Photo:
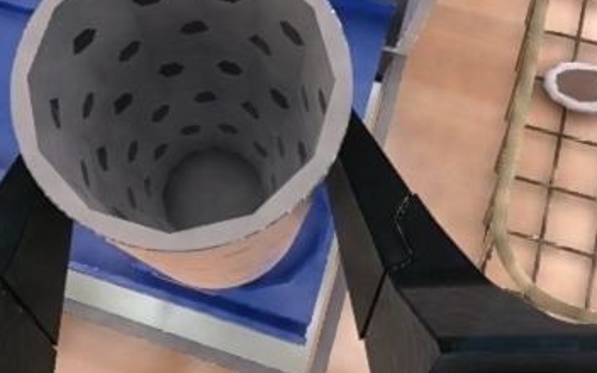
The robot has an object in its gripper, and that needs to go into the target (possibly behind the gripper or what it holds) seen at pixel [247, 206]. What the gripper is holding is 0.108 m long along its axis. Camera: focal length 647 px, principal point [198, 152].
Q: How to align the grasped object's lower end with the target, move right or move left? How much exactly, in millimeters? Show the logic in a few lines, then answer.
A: Bottom at [214, 198], target at [247, 206]
Gap along the axis ≈ 47.3 mm
Pushed straight in, it lands at [219, 226]
Its miss has a component of 28.2 px left
Scale that way ≈ 2.51 px/mm
Offset = 28.2 / 2.51 = 11.2 mm
Final answer: Right, 11.2 mm
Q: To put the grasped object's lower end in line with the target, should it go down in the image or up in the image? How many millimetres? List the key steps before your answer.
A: Bottom at [214, 198], target at [247, 206]
Gap along the axis ≈ 47.3 mm
Pushed straight in, it lands at [219, 226]
Its miss has a component of 20.0 px down in the image
Scale that way ≈ 2.46 px/mm
Offset = 20.0 / 2.46 = 8.1 mm
Final answer: Up, 8.1 mm
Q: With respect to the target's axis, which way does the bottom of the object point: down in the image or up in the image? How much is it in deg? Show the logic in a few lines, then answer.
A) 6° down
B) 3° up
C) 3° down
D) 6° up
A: Bottom at [214, 198]
50 mm back along its center line: [203, 162]
If it were straight, that would be at [205, 152]
The difference has a component of 9.1 px down in the image
At about 3.75 px/mm, that's 9.1 / 3.75 = 2.4 mm
Its top leans asin(2.4 / 50) = 3° that way, so its bottom points up in the image
Final answer: B
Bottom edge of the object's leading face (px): [215, 288]
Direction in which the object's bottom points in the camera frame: [0.08, 0.26, 0.96]
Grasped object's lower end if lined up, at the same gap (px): [247, 174]
